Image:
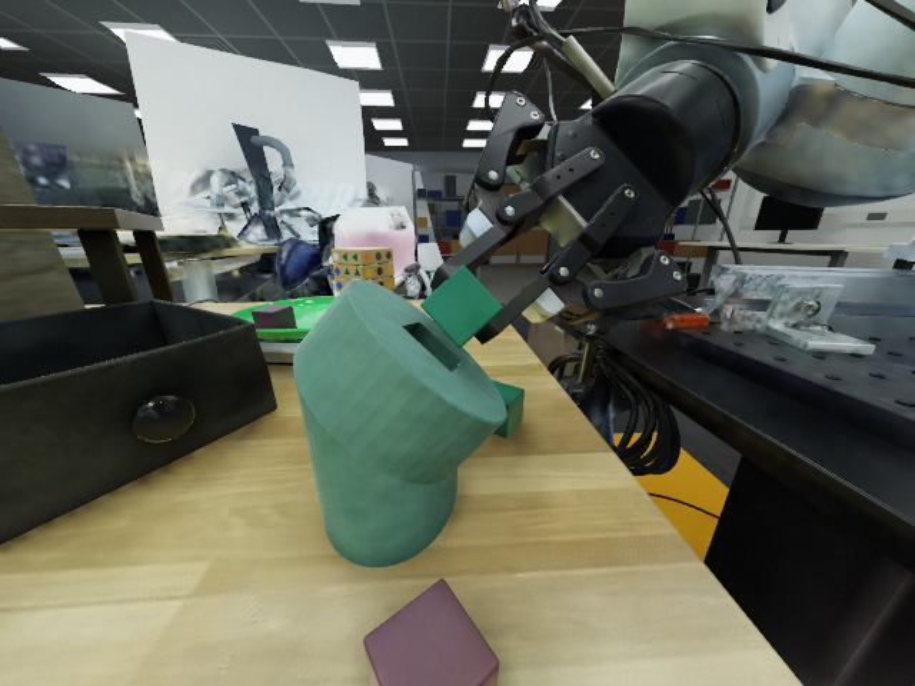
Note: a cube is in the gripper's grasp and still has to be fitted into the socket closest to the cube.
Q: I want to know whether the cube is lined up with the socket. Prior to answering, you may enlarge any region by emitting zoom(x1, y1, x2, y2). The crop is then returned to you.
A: zoom(360, 250, 510, 400)
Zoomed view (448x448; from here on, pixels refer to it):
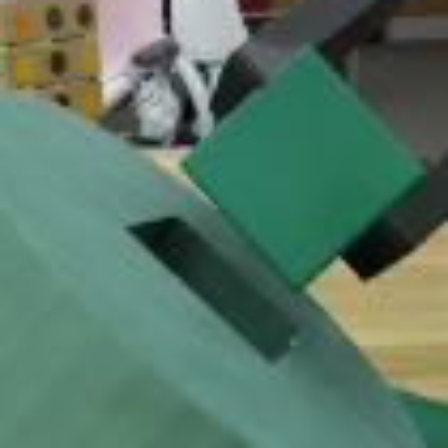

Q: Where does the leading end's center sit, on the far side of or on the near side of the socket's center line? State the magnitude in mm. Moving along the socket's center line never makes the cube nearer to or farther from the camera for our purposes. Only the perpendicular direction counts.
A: Can't tell exactly from this view: somewhere between 5.0 mm to the near side and 7.0 mm to the far side. A closer look or another angle would help.

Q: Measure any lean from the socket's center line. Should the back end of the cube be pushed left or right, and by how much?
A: Left, 6°

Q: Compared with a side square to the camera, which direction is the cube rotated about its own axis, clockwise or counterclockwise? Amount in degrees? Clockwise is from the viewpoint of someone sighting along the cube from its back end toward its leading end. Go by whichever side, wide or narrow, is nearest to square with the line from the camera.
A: 6° clockwise

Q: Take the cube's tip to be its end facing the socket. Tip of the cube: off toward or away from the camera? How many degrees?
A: Toward, 11°

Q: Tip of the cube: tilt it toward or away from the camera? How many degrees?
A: Away, 11°
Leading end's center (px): x=241, y=234
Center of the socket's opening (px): x=222, y=284
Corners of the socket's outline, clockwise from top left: x=122, y=226, x=177, y=215, x=303, y=332, x=276, y=369
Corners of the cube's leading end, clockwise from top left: x=174, y=161, x=194, y=184, x=297, y=296, x=296, y=295
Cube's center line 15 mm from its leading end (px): x=313, y=169
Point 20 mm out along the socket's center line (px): x=308, y=187
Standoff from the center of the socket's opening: 7.4 mm
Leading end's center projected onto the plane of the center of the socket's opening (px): x=209, y=269
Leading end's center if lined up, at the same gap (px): x=253, y=249
